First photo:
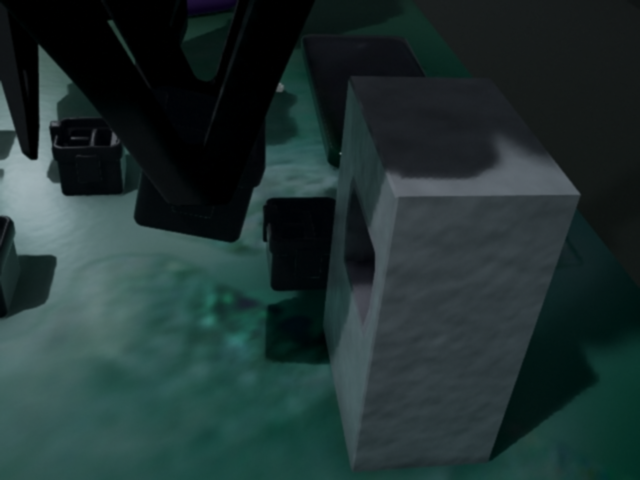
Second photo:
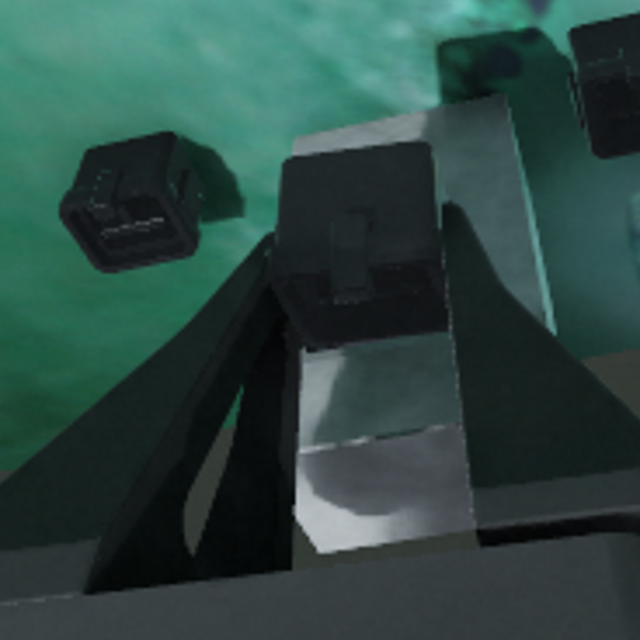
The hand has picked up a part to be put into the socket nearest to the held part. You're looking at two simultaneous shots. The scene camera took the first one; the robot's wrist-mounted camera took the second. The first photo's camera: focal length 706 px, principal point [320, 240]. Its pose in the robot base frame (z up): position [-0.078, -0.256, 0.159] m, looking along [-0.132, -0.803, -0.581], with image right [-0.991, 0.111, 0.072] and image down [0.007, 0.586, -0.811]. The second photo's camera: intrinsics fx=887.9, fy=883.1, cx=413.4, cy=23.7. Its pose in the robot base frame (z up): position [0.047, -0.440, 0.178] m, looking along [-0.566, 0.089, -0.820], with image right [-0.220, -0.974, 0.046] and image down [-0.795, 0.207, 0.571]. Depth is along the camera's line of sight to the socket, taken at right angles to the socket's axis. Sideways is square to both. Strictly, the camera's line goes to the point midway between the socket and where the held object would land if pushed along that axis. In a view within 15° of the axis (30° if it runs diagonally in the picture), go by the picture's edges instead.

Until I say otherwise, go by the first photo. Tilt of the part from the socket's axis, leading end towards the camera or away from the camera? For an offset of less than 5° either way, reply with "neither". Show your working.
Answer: If it were straight, the part would be seen about 86° from end-on
It's seen about 83° from end-on
Its tail end leans 86 - 83 = 3° towards the camera, so its leading end points away from the camera
Answer: neither

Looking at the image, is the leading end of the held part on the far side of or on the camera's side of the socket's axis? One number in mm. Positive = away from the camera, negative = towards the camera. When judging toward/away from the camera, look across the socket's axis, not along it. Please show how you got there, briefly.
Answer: The first photo: leading end at [256, 175], socket at [358, 256]
The second photo: leading end at [384, 281], socket at [373, 294]
Let g be the gap along the axis, d the offset away from the first photo's camera, and s the offset downward in the first photo
s ≈ -21.1 mm
In the first photo it looks 25.1 mm out along the axis: 0.98 g + 0.2 d + 0.01 s = 25.1
In the second photo it looks 2.8 mm across the axis (right is positive): 0.96 d - 0.27 s = 2.8
Solving: g = 26.4 mm, d = -3.0 mm
Answer: -3.0

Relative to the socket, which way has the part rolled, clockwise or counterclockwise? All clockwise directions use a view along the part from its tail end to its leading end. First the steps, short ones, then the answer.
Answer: Across its leading end, its midline runs from [246, 211] to [267, 135]
Matched to the socket, that would run from [246, 212] to [267, 135]
So it's rolled about 2° clockwise
Answer: clockwise

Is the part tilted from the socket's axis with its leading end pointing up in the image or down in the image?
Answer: down

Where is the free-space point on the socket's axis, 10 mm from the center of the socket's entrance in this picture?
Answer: [321, 256]

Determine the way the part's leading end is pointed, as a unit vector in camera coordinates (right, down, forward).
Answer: [0.96, 0.19, 0.22]

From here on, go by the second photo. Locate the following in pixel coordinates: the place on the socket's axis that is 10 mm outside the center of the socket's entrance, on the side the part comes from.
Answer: [361, 266]

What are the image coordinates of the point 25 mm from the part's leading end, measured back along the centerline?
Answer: [355, 215]

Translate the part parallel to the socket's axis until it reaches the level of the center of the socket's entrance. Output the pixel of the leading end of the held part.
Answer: [418, 362]

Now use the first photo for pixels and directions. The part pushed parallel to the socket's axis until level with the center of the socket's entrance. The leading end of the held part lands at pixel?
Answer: [360, 174]

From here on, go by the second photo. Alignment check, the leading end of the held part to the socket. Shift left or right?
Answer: left

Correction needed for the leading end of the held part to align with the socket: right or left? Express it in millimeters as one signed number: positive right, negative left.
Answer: -3.1
